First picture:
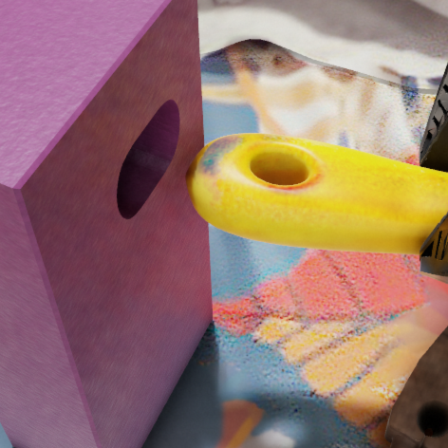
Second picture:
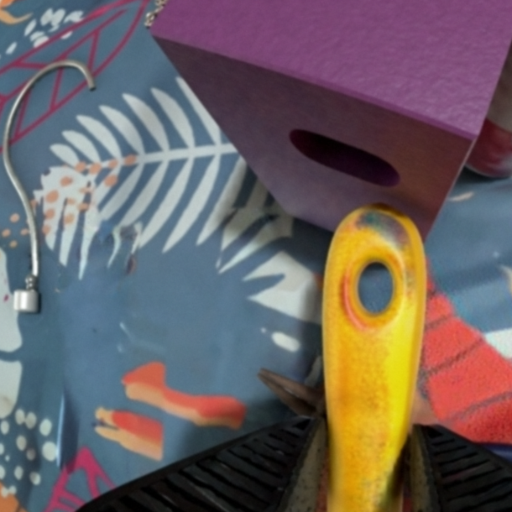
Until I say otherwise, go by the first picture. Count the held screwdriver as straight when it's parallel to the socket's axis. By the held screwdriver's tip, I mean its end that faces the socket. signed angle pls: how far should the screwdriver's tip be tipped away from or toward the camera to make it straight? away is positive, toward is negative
+14°
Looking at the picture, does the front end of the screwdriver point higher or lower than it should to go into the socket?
lower
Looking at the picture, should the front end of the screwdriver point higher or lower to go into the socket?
higher
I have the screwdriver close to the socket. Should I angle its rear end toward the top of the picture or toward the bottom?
Bottom
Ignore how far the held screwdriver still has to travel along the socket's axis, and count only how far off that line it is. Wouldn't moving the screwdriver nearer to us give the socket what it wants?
Yes
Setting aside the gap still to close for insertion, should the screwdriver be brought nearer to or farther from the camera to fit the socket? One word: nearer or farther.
nearer
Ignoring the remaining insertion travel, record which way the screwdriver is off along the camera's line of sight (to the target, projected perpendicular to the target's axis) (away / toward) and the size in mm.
Away, 14 mm
